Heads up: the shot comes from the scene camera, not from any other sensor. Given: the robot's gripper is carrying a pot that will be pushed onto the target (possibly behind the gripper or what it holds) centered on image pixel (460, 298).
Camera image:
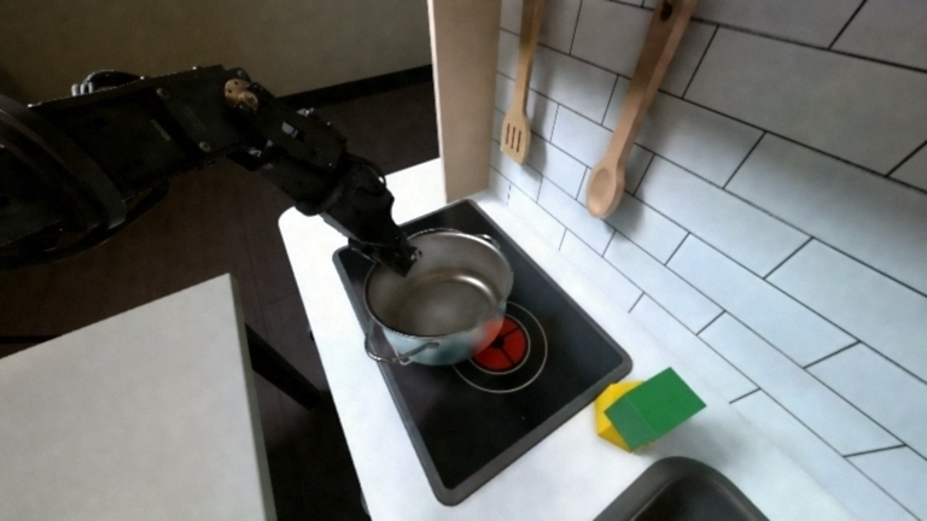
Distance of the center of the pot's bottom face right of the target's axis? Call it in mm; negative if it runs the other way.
-16
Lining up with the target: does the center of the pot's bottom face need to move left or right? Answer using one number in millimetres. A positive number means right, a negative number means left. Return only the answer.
16
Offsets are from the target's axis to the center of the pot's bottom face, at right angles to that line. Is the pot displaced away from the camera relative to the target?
No
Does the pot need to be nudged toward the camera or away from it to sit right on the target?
Away from it
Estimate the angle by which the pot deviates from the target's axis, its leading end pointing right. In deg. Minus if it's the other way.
3
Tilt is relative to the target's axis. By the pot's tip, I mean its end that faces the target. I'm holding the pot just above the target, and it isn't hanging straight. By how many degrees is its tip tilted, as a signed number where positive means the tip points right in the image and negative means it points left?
3°
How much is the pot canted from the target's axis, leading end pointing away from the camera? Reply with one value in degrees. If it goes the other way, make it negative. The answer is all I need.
-8
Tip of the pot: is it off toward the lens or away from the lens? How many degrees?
Toward the lens, 8°
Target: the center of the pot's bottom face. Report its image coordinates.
(444, 315)
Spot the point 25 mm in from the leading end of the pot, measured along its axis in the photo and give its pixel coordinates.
(441, 297)
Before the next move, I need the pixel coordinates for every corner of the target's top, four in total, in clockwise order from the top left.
(336, 251), (467, 200), (626, 360), (447, 494)
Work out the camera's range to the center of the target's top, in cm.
31.5 cm
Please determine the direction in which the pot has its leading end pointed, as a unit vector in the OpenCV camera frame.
[0.08, 0.74, 0.66]
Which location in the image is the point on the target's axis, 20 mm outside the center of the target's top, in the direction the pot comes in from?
(460, 286)
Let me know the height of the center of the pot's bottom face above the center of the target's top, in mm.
11
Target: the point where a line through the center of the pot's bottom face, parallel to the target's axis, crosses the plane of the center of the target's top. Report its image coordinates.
(445, 321)
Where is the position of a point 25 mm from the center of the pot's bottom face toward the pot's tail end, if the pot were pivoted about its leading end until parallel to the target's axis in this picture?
(443, 300)
